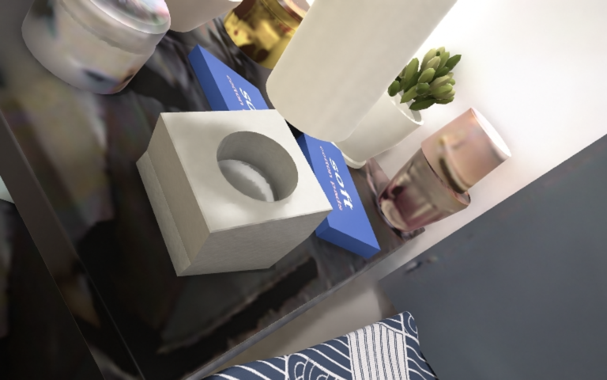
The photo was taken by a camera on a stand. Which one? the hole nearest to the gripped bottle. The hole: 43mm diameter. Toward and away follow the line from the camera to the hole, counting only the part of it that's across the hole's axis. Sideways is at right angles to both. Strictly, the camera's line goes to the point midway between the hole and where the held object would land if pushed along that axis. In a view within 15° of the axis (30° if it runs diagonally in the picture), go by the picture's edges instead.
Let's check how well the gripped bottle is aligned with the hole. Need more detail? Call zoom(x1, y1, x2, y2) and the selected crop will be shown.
zoom(100, 0, 470, 370)
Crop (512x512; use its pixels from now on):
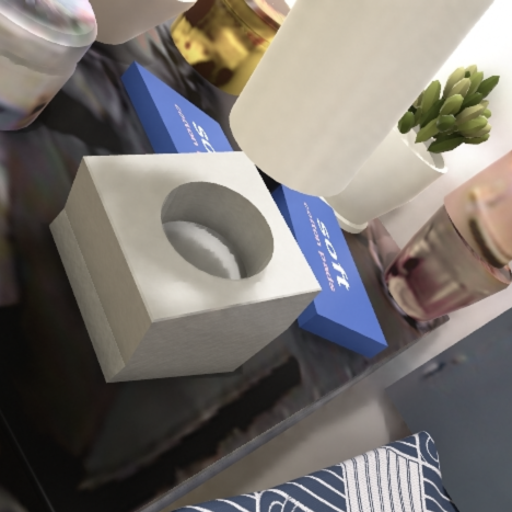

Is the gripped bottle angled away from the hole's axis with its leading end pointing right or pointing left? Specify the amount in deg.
left, 1.2°

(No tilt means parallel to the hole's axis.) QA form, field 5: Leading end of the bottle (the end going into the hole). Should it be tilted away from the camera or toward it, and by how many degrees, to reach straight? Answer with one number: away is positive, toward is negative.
6.4°

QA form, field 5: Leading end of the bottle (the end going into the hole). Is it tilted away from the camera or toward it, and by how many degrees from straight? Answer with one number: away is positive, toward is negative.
-6.4°

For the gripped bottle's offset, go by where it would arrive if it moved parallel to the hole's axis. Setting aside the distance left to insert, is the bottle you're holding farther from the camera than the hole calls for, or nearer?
Nearer

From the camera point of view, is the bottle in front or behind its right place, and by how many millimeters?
In front, 1.9 mm
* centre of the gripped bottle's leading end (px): [290, 146]
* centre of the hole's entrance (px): [219, 228]
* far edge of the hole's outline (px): [241, 194]
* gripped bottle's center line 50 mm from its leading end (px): [386, 7]
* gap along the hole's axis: 48.0 mm
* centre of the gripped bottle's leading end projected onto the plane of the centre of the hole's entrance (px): [229, 239]
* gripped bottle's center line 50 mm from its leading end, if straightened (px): [379, 11]
